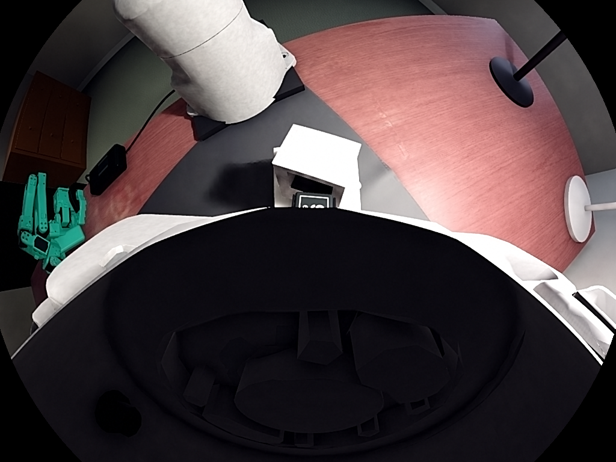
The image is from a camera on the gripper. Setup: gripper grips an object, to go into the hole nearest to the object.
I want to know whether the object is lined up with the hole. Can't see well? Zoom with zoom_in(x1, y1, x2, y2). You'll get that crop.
zoom_in(280, 130, 390, 240)
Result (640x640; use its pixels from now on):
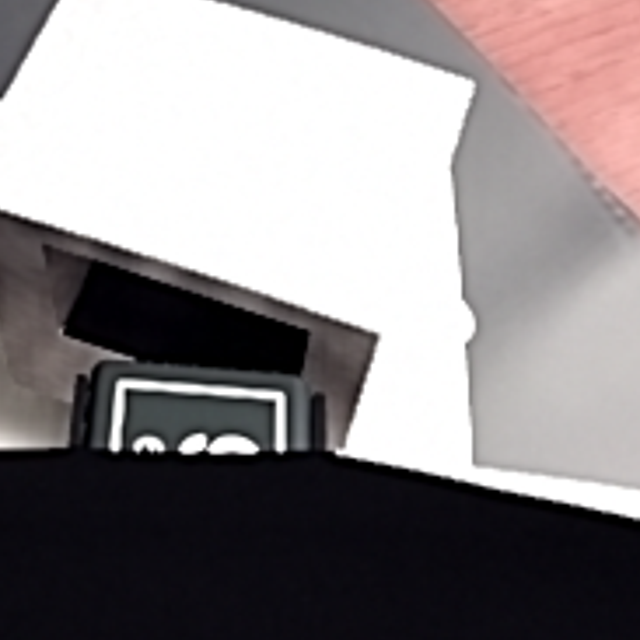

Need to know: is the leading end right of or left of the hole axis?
right

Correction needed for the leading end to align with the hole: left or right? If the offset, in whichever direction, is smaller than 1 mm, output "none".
left

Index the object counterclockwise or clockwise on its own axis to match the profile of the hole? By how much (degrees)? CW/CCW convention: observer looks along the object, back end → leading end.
1 degree counterclockwise

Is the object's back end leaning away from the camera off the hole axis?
no

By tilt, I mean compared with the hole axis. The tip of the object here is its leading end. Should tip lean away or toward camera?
toward

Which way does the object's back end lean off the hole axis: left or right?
right

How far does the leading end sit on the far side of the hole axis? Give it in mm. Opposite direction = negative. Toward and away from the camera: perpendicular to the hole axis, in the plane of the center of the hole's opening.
1
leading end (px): (196, 406)
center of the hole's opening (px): (174, 332)
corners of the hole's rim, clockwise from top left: (42, 243), (310, 331), (293, 414), (59, 333)
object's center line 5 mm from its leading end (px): (195, 438)
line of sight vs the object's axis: 52 degrees
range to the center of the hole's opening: 16.2 cm
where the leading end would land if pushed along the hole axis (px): (218, 353)
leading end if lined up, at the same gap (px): (151, 384)
